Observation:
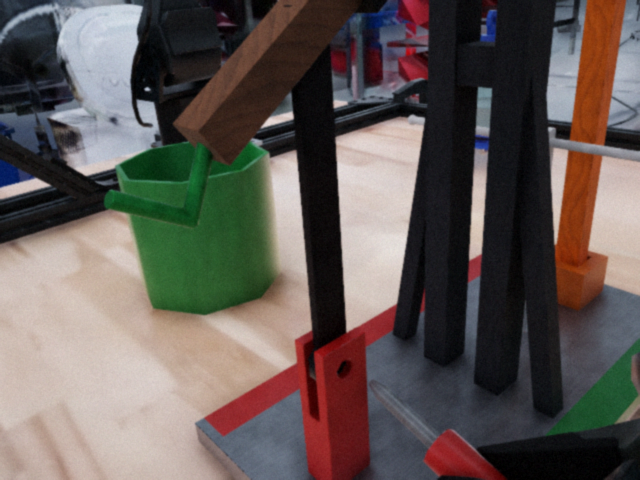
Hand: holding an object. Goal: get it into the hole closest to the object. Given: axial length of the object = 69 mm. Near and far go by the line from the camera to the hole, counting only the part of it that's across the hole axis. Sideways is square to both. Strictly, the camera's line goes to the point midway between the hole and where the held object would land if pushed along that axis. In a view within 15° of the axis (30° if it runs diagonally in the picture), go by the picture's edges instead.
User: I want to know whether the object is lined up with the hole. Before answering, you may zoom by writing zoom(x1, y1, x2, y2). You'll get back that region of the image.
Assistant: zoom(310, 320, 450, 460)
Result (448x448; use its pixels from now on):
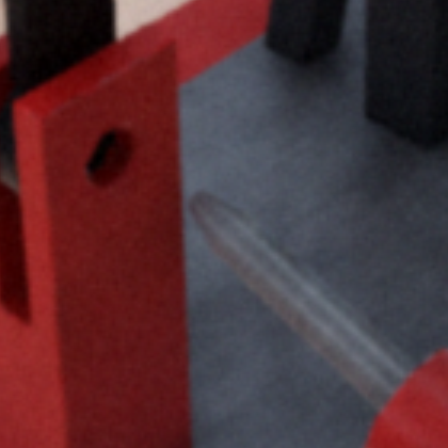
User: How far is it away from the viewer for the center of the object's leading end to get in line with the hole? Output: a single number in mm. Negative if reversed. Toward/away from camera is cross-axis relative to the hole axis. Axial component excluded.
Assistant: -5.6
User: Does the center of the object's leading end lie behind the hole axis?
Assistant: Yes
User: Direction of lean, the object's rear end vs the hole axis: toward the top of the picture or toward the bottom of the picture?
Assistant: Down
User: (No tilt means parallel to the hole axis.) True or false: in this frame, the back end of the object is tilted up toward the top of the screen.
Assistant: False
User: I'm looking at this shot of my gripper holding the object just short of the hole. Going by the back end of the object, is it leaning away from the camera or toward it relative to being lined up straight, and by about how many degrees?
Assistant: Away from the camera, 11.4°
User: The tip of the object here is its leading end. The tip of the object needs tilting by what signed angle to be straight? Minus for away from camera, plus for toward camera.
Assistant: -11.4°
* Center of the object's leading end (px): (193, 197)
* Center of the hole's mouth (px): (115, 160)
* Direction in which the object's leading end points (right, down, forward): [-0.65, -0.51, 0.57]
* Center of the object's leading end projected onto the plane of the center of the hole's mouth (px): (144, 166)
